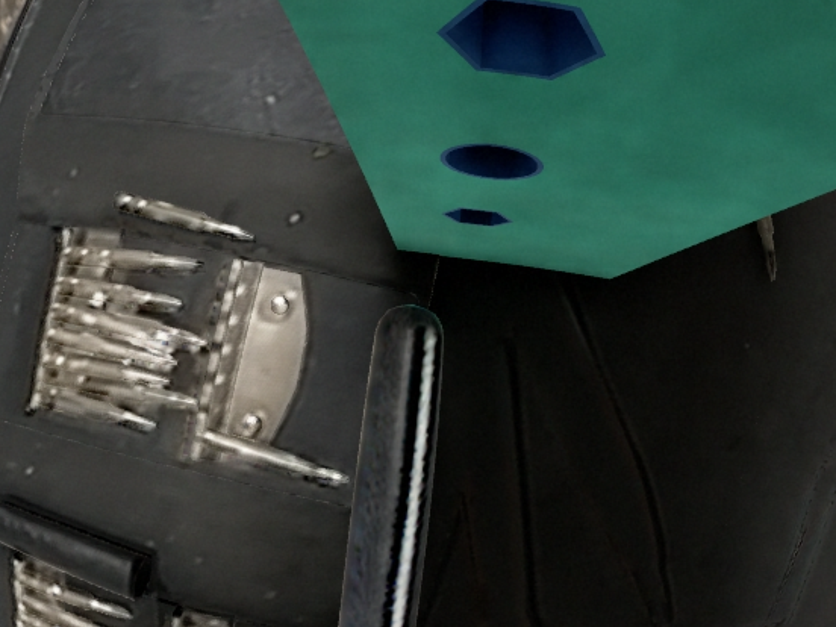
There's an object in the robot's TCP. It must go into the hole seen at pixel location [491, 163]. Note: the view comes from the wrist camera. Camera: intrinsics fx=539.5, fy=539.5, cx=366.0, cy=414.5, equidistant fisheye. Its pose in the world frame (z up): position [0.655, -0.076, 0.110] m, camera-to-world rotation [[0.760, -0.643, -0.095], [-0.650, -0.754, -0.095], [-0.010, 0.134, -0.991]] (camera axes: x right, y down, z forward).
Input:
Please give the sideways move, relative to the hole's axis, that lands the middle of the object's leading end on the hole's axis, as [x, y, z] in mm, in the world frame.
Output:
[4.8, -5.1, -8.5]
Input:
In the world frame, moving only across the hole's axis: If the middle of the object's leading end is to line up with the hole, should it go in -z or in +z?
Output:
-z
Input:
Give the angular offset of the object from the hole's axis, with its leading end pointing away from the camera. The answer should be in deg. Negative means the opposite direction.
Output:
+6
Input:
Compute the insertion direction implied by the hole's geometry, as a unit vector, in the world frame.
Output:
[0.72, 0.69, 0.00]
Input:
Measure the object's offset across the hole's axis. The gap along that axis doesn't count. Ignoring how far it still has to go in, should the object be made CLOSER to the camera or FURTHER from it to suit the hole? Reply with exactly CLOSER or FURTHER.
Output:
FURTHER
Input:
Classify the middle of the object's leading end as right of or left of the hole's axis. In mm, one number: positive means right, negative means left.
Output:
-6
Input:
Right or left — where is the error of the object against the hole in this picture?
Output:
Left
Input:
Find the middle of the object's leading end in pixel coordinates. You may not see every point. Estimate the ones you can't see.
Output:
(412,304)
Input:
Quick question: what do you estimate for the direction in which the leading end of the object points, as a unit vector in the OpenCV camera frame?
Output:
[0.10, -0.99, -0.04]
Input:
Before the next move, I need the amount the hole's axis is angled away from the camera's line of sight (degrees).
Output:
70
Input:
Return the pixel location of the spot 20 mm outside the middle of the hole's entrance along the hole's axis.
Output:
(473,362)
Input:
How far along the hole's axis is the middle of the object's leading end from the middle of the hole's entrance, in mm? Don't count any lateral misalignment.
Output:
16 mm
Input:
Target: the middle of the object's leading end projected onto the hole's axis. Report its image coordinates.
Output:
(478,319)
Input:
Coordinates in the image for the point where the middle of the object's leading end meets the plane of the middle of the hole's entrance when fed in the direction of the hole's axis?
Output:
(430,119)
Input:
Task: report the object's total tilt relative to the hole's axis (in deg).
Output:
6
